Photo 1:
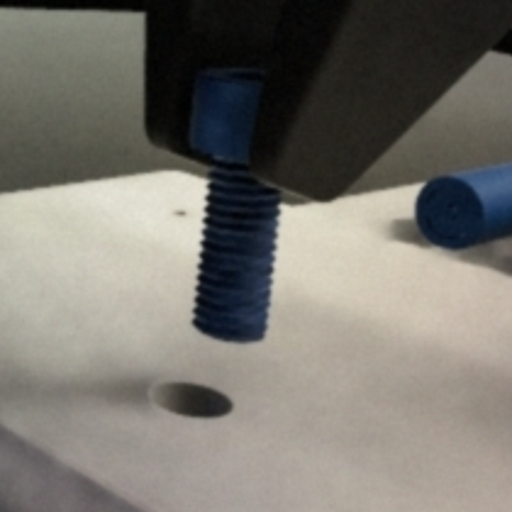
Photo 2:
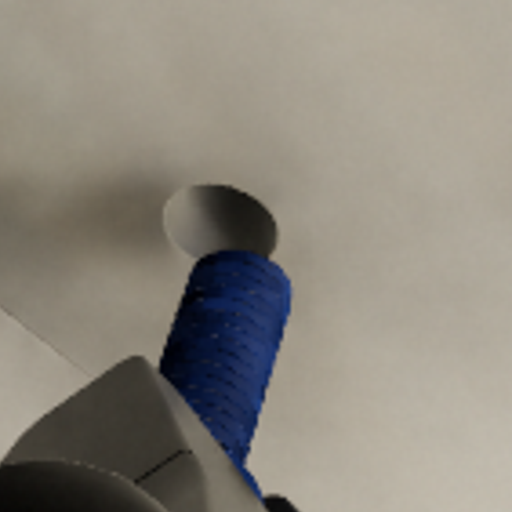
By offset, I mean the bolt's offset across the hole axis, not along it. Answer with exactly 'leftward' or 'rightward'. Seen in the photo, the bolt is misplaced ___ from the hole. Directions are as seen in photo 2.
rightward

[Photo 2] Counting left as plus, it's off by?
-3 mm

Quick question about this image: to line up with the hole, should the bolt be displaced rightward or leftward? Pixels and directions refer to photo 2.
It should be displaced leftward.

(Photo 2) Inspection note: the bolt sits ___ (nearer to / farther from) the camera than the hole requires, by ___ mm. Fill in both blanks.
Nearer to, 3 mm
